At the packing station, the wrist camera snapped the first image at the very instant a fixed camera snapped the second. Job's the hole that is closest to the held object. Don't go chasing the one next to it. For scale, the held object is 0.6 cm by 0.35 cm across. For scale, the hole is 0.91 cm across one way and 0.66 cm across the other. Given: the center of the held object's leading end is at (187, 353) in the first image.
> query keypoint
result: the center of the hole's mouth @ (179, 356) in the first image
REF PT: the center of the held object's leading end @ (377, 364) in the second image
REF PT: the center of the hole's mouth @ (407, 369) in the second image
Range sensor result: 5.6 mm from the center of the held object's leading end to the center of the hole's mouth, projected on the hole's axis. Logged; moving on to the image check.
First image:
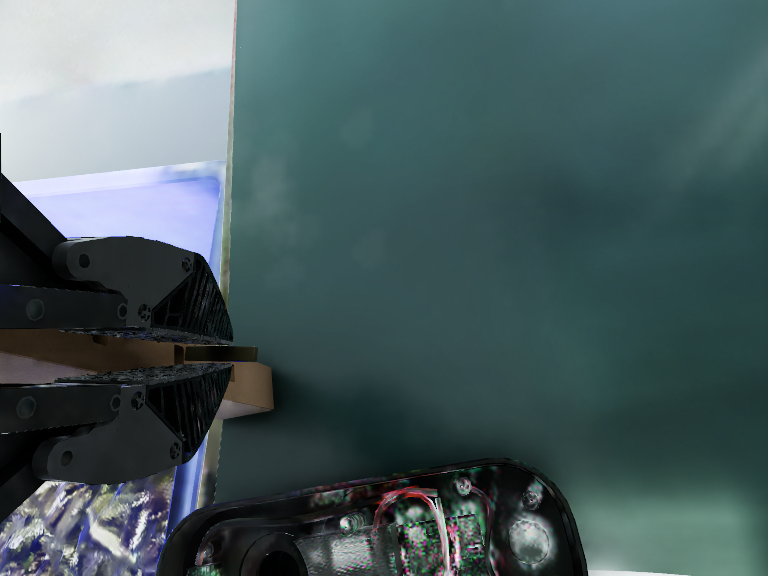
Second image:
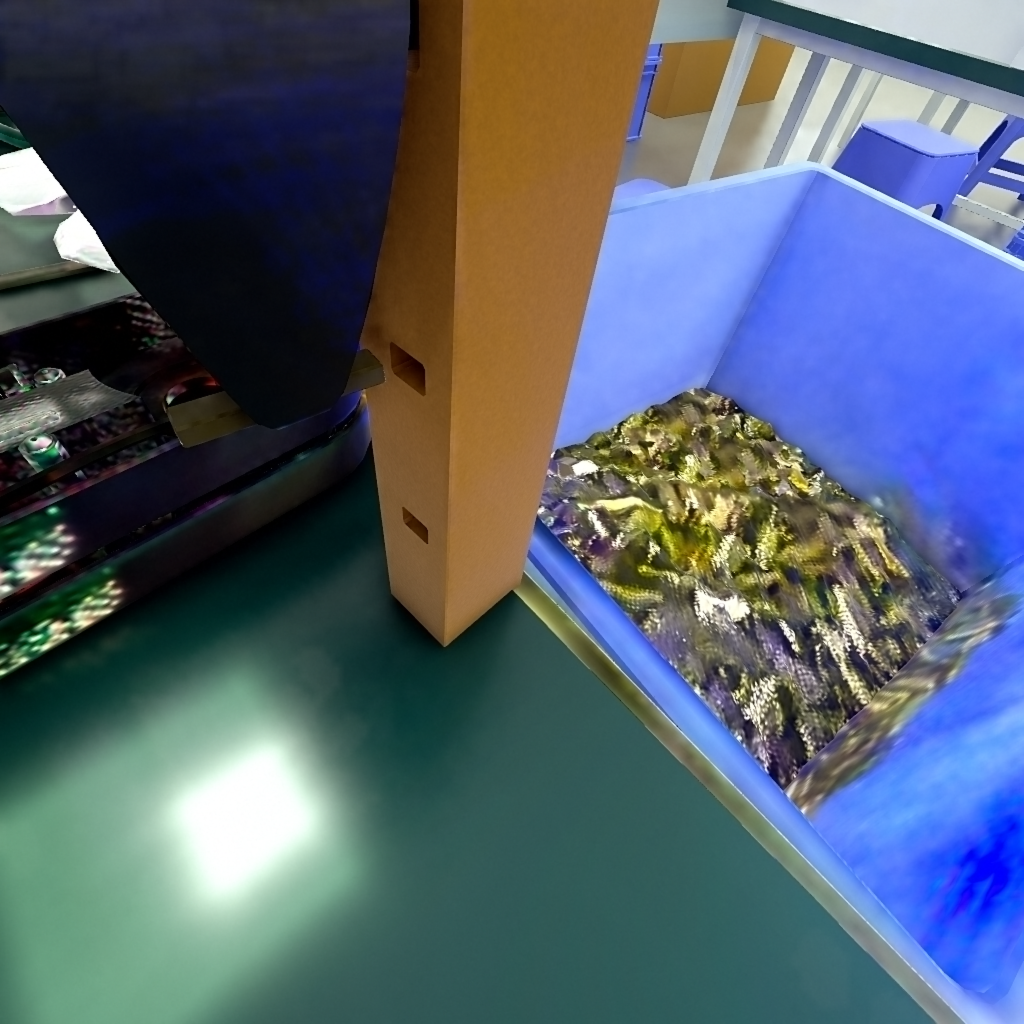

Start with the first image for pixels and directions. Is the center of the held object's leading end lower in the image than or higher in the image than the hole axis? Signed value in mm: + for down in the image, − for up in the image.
0
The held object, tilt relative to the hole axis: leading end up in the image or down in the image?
up
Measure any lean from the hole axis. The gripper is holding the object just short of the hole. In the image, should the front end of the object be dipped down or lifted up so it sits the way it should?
down
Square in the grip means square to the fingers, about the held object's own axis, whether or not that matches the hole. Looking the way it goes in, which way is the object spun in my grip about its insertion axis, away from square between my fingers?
Clockwise
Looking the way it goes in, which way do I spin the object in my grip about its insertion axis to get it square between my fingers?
Counterclockwise
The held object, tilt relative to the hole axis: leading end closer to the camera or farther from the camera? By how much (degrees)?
farther, 2.3 degrees
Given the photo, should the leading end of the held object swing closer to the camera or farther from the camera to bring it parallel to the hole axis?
closer
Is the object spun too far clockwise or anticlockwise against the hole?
anticlockwise
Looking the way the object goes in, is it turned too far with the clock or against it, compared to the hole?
Against it
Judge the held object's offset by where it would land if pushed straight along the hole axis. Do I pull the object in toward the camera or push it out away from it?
Push it out away from the camera, 3 mm.
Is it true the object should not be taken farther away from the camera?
No
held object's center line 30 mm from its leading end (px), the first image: (255, 354)
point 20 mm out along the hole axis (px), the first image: (223, 346)
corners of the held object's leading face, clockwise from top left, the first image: (185, 345), (190, 346), (188, 361), (183, 360)
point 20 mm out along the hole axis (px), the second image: (302, 420)
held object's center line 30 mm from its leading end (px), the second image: (174, 428)
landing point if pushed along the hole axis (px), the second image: (404, 352)
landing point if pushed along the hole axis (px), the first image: (174, 356)
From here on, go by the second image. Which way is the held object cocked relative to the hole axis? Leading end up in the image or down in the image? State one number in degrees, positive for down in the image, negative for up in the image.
6.8
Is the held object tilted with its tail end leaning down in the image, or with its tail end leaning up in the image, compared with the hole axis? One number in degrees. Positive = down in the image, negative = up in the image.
-6.8
